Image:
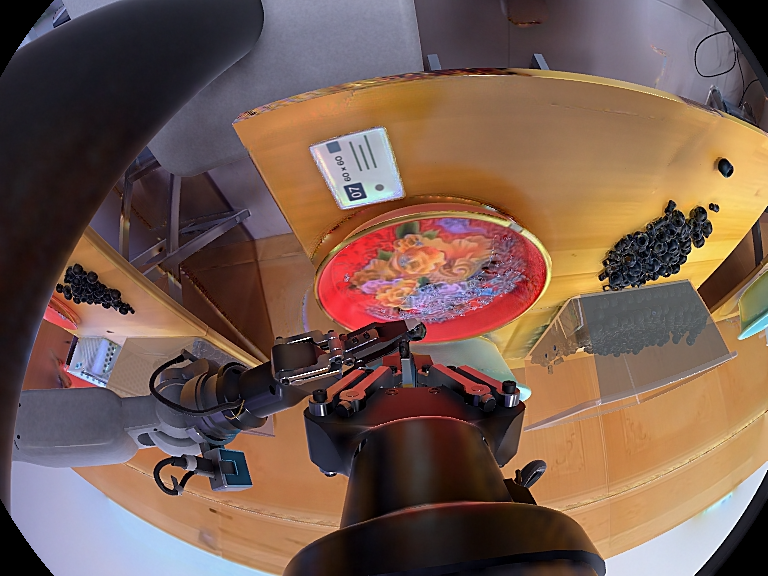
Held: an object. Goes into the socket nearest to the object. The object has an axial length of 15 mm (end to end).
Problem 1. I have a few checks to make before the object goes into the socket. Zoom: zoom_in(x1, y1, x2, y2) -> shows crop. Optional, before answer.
zoom_in(360, 300, 460, 400)
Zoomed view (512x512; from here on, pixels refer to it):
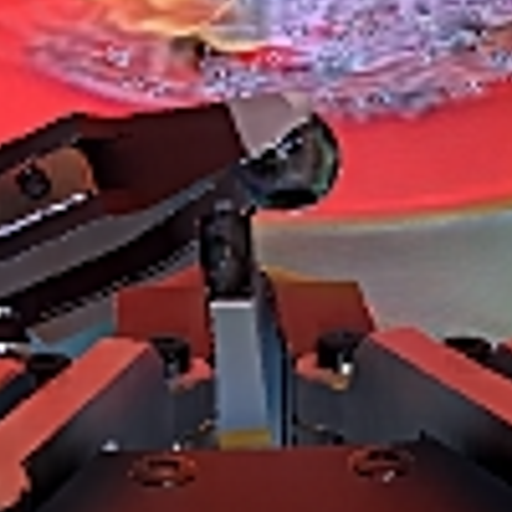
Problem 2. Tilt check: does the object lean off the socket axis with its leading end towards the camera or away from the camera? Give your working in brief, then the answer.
If it were straight, the object would be seen about 68° from end-on
It's seen about 81° from end-on
Its rear end leans 81 - 68 = 13° away from the camera, so its leading end points towards the camera
So: towards
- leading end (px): (224, 202)
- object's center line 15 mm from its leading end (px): (228, 301)
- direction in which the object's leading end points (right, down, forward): [-0.03, -0.94, 0.33]
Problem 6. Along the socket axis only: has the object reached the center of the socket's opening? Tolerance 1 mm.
no
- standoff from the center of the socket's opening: 7.1 mm
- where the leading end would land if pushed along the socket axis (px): (222, 159)
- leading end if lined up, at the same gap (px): (291, 239)
